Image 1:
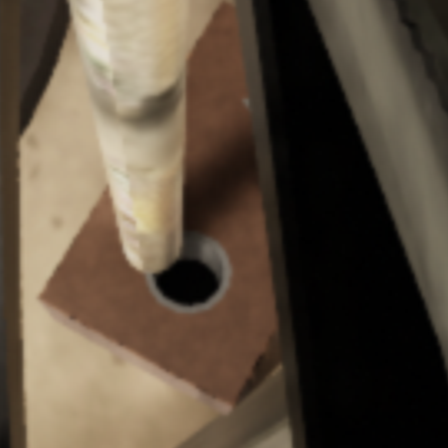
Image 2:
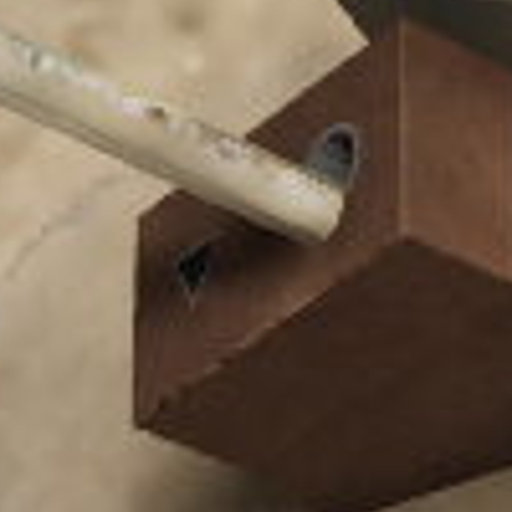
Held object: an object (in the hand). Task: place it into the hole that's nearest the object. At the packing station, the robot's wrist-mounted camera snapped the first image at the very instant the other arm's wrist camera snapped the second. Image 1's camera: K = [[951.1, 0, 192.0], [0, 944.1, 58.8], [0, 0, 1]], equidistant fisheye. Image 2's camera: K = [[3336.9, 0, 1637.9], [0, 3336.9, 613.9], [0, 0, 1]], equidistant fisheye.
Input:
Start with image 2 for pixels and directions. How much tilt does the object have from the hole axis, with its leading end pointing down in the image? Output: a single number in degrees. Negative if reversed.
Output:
1
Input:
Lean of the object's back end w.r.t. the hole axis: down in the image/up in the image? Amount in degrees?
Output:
up, 1 degree
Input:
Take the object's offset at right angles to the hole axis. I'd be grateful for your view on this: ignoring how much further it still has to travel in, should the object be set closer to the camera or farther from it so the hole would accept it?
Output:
farther
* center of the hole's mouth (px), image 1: (188, 271)
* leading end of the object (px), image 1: (152, 245)
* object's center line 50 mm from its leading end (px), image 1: (147, 184)
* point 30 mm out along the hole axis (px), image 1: (189, 241)
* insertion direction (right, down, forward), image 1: [-0.01, 0.42, 0.91]
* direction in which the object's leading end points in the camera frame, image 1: [-0.02, 0.41, 0.91]
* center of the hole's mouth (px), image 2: (329, 169)
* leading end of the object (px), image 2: (321, 214)
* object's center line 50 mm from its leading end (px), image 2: (122, 121)
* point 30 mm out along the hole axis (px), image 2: (212, 115)
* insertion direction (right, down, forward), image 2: [0.51, 0.26, 0.82]
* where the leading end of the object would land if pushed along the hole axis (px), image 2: (324, 215)
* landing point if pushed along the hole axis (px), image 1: (152, 246)
